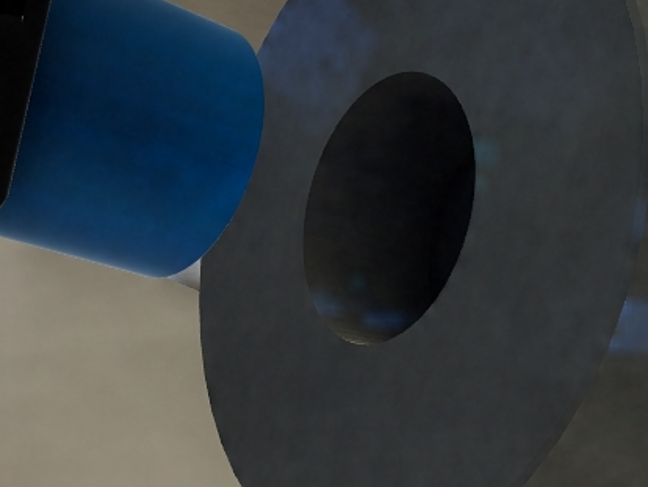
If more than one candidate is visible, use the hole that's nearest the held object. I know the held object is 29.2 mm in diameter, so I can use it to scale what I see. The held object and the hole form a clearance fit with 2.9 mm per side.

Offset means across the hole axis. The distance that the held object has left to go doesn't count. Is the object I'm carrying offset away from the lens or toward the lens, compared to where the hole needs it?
It's offset toward the lens.
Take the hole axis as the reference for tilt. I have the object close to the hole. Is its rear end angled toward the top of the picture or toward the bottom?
Top
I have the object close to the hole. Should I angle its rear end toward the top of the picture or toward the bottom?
Bottom
